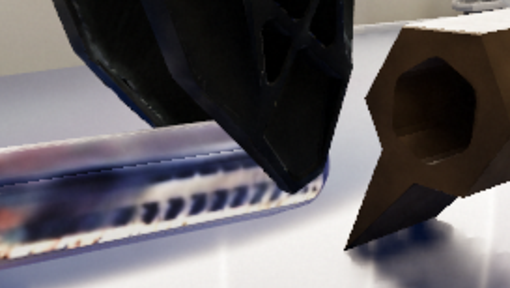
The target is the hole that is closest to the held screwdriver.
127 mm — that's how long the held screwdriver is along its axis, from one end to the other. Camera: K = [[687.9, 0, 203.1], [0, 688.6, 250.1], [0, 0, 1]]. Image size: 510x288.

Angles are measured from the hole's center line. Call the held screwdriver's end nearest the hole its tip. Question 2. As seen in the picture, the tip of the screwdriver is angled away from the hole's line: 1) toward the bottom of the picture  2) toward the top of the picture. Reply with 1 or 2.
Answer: 1

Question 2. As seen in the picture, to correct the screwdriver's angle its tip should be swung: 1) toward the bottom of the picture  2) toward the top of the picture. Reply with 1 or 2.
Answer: 2

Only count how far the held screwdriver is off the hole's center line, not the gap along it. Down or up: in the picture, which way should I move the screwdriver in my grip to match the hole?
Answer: up
